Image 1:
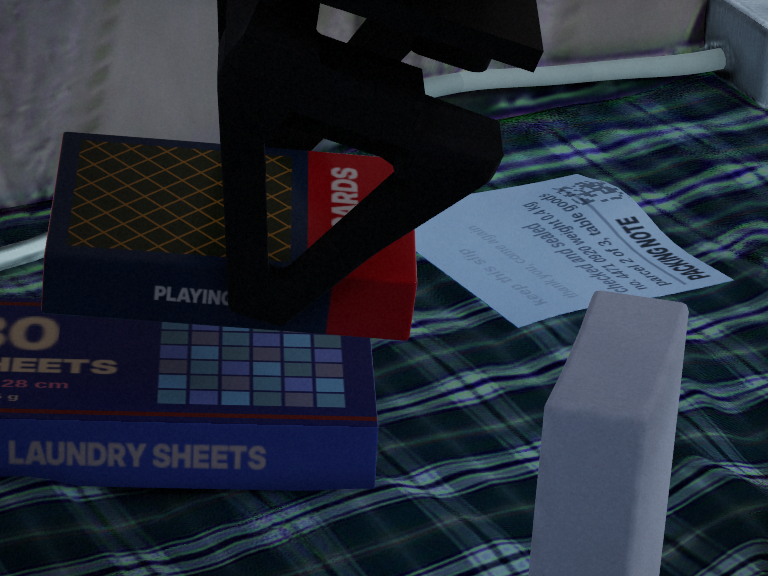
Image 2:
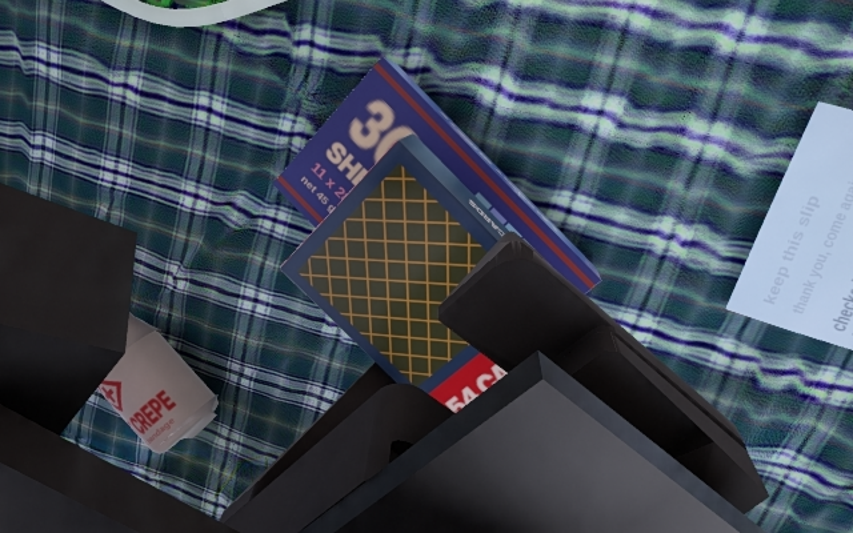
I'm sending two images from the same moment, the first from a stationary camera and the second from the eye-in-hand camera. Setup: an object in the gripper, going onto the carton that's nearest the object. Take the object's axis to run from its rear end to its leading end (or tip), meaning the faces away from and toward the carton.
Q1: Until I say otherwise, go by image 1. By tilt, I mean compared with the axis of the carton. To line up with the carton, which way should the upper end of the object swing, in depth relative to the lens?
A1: Away from the lens
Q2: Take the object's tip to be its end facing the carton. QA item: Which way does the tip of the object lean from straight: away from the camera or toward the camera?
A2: The tip leans 7° away from the camera.
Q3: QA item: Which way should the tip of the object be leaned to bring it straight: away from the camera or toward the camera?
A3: The tip should be leaned 7° toward the camera.
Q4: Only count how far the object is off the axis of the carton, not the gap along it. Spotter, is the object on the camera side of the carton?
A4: Yes
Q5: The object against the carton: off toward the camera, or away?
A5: toward the camera
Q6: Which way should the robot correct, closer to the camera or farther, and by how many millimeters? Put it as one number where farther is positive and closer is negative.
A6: +2.7 mm
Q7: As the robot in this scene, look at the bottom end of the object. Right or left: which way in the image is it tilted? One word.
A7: left
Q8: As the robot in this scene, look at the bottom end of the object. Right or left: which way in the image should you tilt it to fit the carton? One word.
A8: right
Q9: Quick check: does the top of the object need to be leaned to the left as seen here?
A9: Yes.
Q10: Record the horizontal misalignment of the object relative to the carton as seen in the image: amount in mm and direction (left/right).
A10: 19.5 mm right
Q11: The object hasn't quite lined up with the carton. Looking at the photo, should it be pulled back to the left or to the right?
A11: It should be pulled back to the left.
